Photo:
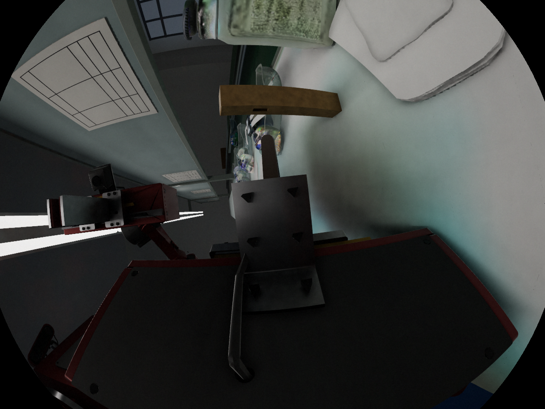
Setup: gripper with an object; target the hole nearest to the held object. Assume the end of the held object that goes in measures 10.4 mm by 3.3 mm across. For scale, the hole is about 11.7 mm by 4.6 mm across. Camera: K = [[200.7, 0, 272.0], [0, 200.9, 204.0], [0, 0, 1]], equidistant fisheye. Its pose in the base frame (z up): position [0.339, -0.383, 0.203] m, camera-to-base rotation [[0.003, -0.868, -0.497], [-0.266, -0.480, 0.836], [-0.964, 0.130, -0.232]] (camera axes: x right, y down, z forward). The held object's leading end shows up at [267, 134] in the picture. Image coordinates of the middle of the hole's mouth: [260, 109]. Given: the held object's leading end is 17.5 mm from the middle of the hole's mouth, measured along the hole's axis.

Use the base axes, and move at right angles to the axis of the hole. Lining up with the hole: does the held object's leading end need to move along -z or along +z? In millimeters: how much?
4 mm +z

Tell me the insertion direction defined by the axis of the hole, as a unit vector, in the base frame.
[0.86, 0.51, 0.00]

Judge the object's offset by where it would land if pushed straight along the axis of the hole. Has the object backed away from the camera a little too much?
Yes

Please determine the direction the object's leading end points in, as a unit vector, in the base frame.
[0.97, 0.25, 0.05]

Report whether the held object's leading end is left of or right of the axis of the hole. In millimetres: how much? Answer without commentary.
2 mm right

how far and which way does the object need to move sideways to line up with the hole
2 mm left

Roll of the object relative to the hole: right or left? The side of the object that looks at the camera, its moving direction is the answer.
Left

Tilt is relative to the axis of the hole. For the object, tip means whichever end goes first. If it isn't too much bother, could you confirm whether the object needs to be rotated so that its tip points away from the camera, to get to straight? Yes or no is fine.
Yes

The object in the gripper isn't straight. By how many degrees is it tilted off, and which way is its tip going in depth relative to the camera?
17°, tip toward the camera

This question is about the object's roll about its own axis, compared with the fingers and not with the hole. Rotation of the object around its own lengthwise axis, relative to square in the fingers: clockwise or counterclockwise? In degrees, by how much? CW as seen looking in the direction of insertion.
Hard to tell from this view: somewhere between 0° and 34° counterclockwise. I'd look again from closer, or from another side.
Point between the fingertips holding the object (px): [275, 207]
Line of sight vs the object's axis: 87°
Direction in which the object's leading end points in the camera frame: [-0.11, -0.95, -0.29]
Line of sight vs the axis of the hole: 63°
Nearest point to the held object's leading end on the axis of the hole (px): [263, 131]
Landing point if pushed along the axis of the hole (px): [264, 114]
